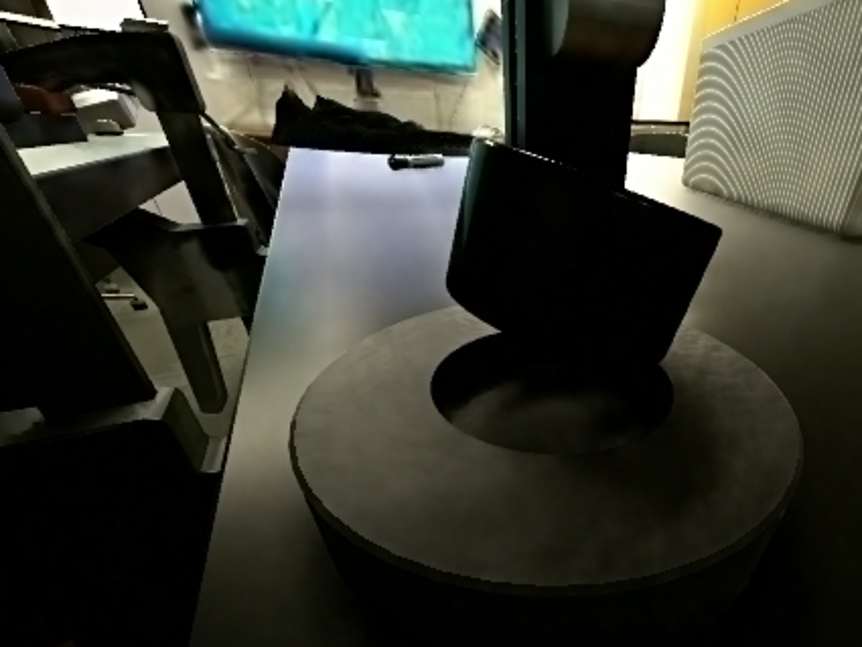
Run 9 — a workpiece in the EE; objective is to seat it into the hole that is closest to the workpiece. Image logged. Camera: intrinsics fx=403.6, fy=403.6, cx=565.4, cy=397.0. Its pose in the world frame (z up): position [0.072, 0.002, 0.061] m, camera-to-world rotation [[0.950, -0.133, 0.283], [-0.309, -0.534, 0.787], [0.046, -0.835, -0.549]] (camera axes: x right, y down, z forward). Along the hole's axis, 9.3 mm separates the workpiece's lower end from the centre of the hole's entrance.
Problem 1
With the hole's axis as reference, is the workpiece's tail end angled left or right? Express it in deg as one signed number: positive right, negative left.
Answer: 15
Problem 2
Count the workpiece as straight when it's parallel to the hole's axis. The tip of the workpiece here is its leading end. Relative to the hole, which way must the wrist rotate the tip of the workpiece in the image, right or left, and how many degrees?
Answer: Right, 15 degrees
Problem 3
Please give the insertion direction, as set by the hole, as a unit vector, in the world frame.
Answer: [0.00, 0.00, -1.00]
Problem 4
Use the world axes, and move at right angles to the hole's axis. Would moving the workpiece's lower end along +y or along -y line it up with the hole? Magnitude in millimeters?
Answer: 9.2 mm -y
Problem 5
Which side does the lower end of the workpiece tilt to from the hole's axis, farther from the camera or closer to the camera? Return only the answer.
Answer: closer
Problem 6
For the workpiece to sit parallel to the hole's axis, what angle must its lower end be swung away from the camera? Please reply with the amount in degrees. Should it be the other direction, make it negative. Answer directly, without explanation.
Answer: 6
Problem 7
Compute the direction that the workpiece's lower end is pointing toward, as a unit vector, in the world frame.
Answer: [-0.28, -0.01, -0.96]
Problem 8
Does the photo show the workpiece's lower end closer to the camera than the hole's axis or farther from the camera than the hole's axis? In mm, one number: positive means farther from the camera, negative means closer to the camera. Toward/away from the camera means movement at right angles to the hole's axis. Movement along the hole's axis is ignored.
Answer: 9.9
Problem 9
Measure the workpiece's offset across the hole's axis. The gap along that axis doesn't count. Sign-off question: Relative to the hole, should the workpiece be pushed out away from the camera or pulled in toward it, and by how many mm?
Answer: In toward the camera, 9.9 mm
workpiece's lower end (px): (559, 314)
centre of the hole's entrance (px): (553, 375)
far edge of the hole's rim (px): (555, 327)
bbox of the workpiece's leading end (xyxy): [445, 272, 664, 369]
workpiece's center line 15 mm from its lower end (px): (582, 242)
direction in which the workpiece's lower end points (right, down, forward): [-0.31, 0.84, 0.44]
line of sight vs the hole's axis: 60 deg
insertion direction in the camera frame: [-0.05, 0.83, 0.55]
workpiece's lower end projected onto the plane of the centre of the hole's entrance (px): (557, 353)
